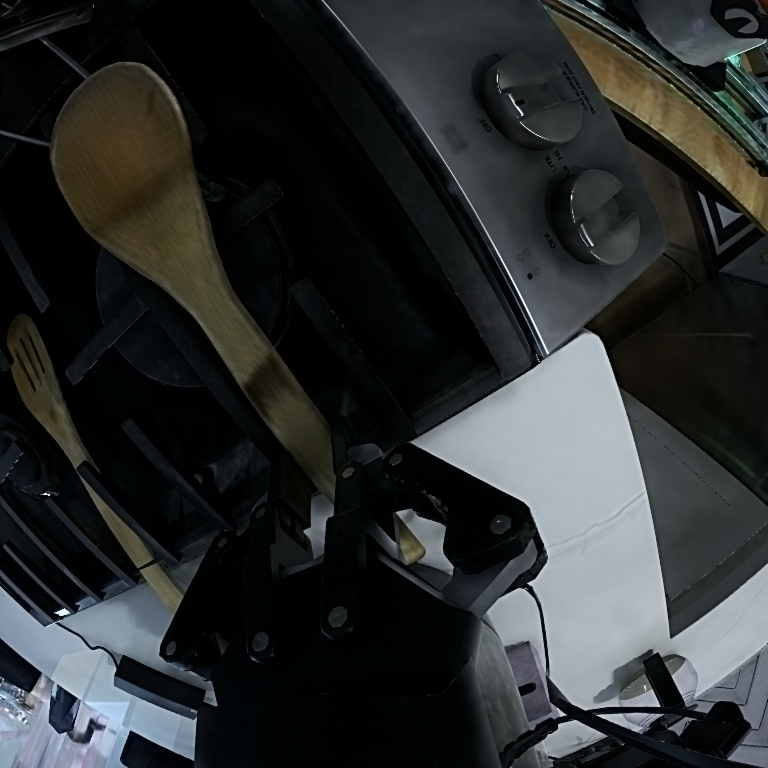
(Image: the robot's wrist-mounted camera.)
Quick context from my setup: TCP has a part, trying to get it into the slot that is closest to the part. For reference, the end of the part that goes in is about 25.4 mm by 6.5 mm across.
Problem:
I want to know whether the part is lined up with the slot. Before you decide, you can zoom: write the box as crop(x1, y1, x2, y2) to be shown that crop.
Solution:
crop(380, 538, 610, 768)
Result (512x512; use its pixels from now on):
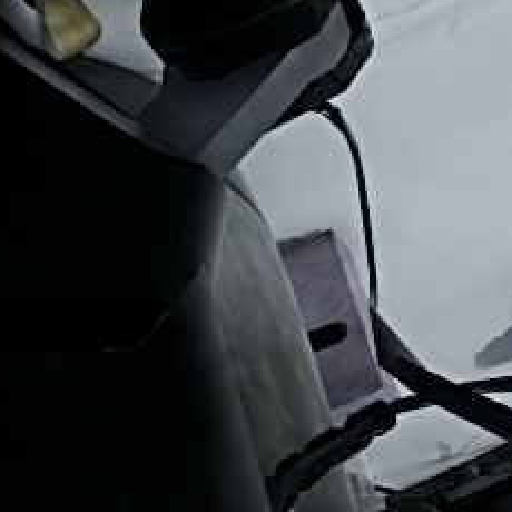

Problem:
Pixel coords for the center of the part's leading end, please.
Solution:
x=63, y=49

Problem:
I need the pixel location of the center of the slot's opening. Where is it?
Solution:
x=310, y=342

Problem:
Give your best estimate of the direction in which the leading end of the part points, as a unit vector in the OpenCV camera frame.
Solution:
[0.47, 0.78, 0.42]

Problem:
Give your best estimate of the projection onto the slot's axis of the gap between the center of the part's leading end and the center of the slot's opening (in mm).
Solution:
210.3

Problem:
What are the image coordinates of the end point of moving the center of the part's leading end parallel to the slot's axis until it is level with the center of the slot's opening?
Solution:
x=305, y=296

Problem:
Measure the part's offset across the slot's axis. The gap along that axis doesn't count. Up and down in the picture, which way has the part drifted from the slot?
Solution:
Up

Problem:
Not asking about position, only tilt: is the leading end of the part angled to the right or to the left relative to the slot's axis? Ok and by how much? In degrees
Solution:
4° left

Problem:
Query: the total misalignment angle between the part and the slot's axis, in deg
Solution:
6
